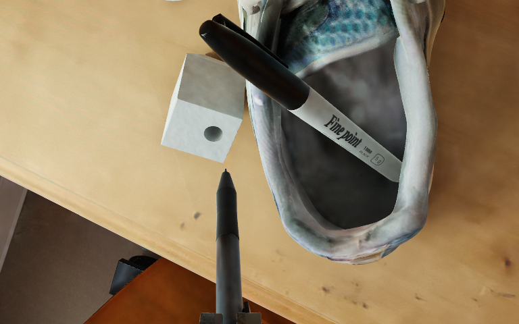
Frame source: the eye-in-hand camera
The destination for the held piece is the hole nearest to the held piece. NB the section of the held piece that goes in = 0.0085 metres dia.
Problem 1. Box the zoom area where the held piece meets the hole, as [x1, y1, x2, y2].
[180, 90, 320, 230]
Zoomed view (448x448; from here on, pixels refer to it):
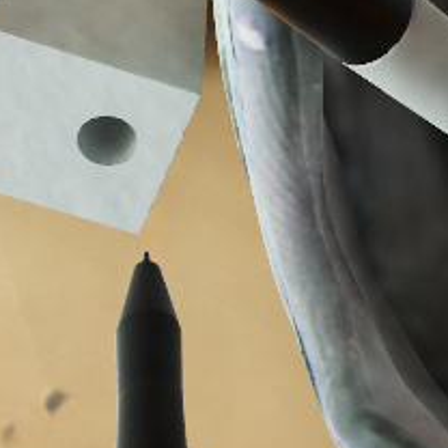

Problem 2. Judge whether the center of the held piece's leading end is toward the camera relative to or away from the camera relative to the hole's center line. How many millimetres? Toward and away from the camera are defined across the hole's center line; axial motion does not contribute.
Away, 5 mm

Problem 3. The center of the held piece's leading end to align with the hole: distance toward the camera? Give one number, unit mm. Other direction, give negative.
5

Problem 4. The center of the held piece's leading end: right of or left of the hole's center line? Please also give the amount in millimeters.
Right, 7 mm

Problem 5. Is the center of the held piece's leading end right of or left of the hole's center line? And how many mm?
Right, 7 mm

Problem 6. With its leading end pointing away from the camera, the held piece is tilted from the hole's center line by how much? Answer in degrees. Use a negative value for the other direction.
6

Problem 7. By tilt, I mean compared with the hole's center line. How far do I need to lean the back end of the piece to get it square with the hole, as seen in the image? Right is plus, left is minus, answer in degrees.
-4°

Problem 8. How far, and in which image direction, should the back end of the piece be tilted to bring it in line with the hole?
4° to the left

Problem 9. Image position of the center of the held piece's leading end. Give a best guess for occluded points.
(146, 252)

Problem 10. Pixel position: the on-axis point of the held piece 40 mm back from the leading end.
(155, 428)

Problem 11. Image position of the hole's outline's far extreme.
(104, 165)

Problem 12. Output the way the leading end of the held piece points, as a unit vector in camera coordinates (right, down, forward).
[-0.08, -0.54, 0.84]

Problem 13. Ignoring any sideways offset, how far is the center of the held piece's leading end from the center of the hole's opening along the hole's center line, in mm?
19 mm

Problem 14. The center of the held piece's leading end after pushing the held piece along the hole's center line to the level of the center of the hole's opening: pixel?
(152, 174)

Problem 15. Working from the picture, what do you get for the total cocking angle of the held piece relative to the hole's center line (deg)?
8 degrees
